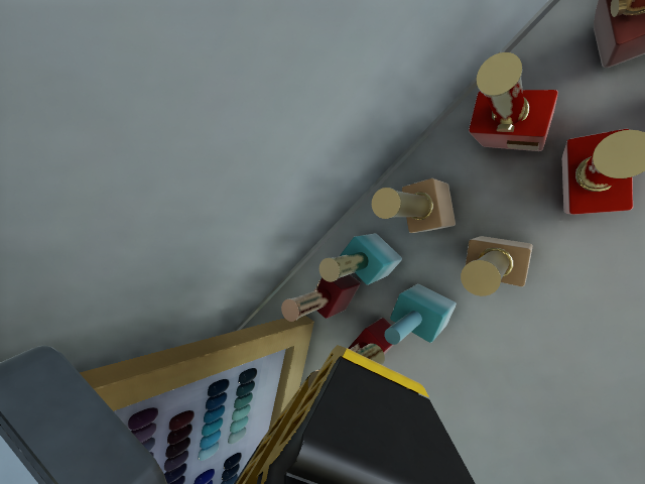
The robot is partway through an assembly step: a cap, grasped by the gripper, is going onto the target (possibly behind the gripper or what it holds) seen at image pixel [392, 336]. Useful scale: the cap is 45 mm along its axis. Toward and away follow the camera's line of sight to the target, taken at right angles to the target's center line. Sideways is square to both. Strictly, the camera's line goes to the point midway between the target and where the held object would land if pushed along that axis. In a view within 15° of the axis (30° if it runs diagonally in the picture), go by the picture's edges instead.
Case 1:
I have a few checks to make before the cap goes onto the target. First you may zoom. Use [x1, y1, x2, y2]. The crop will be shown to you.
[320, 290, 430, 400]
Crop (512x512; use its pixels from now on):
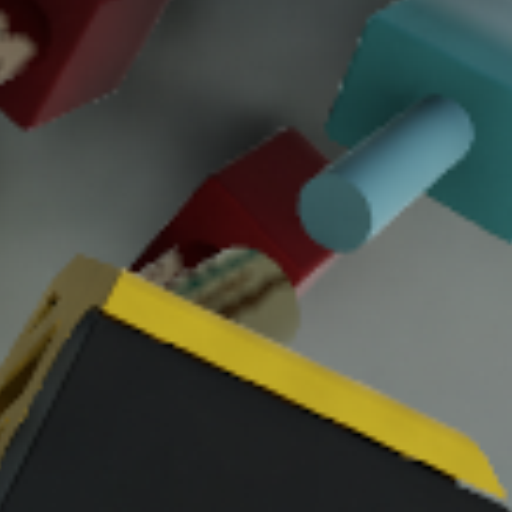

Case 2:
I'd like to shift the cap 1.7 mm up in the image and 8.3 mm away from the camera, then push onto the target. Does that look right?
Not yet. That move goes the wrong way. Swing the cap's rear end 4 degrees down in the image, pivoting on its leading end. Shift the cap 1.7 mm up in the image and 8.3 mm towards the camera. Then push it straight on.

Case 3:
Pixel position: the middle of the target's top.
(334, 213)

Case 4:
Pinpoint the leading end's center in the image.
(249, 303)

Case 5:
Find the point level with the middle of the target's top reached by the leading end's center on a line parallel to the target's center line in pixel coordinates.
(298, 262)

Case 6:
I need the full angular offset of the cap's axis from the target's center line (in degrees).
4 degrees
